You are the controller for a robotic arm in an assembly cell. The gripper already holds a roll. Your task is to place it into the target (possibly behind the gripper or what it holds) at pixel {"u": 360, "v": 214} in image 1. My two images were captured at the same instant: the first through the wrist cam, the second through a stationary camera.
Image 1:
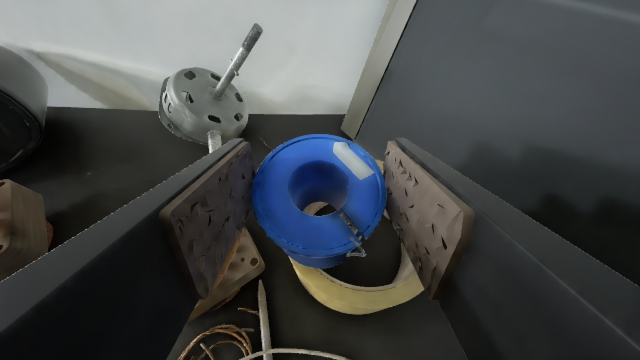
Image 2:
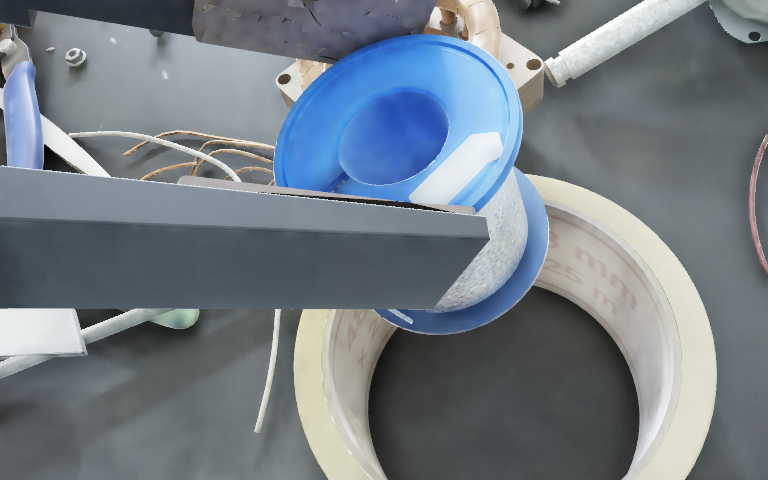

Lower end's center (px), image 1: (319, 220)
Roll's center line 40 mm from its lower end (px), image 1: (318, 190)
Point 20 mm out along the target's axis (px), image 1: (366, 198)
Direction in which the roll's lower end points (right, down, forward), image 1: [0.01, 0.47, 0.88]
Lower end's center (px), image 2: (446, 239)
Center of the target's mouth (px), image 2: (492, 341)
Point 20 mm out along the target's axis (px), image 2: (488, 307)
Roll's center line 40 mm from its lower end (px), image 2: (397, 145)
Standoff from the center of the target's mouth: 8.1 mm
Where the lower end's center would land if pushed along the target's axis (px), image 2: (449, 255)
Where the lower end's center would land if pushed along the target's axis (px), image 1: (320, 226)
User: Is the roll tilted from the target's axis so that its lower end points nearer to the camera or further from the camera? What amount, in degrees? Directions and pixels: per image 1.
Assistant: Further, 8 degrees
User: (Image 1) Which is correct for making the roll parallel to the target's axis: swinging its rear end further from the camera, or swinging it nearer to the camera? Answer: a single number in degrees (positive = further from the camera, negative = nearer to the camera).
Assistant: 8
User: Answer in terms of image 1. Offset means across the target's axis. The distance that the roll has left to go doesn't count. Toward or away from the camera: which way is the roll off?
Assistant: Toward the camera
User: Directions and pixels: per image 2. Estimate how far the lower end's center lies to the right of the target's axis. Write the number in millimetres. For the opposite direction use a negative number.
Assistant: -6.7
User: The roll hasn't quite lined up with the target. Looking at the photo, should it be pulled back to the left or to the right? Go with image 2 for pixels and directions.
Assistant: It should be pulled back to the right.
